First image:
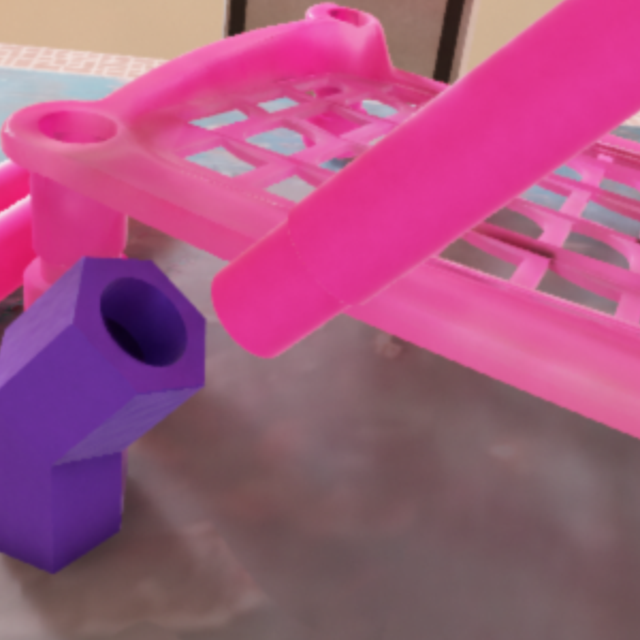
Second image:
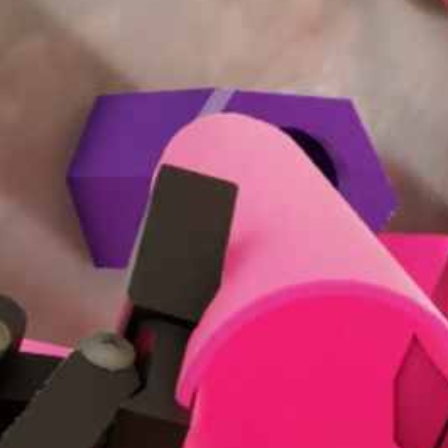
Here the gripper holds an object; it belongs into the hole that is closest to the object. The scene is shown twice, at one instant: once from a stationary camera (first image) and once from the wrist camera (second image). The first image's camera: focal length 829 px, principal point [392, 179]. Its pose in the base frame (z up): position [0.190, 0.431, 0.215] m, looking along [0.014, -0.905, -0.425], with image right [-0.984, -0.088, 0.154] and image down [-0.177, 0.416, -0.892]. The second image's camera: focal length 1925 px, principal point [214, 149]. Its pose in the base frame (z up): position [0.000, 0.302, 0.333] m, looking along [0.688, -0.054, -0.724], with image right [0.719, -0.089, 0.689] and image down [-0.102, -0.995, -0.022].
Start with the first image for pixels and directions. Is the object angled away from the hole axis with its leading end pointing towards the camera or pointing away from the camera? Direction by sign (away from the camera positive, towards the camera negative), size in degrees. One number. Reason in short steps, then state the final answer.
If it were straight, the object would be seen about 56° from end-on
It's seen about 61° from end-on
Its back end leans 61 - 56 = 5° away from the camera, so its leading end points towards the camera
Final answer: -5
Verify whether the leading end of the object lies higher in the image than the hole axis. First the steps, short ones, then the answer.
Leading end at [246, 314], hole at [145, 320]
Gap along the axis ≈ 23.5 mm
Pushed straight in, it lands at [179, 369]
Its miss has a component of 59.3 px down in the image
Scale that way ≈ 4.29 px/mm
Offset = 59.3 / 4.29 = 13.8 mm
Final answer: No
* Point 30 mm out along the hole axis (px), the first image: [229, 247]
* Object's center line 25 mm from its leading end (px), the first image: [331, 253]
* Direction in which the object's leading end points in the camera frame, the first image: [-0.77, 0.57, 0.28]
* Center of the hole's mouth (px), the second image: [285, 195]
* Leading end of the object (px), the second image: [226, 181]
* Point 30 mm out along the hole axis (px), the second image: [312, 207]
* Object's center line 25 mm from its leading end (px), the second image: [234, 201]
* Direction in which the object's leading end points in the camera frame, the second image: [-0.04, -0.11, 0.99]
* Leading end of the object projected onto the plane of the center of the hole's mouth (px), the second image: [211, 172]
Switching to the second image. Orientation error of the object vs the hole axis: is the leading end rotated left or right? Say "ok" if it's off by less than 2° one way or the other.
Right
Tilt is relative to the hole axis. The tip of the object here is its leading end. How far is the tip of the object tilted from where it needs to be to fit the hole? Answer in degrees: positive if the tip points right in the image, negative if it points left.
+4°
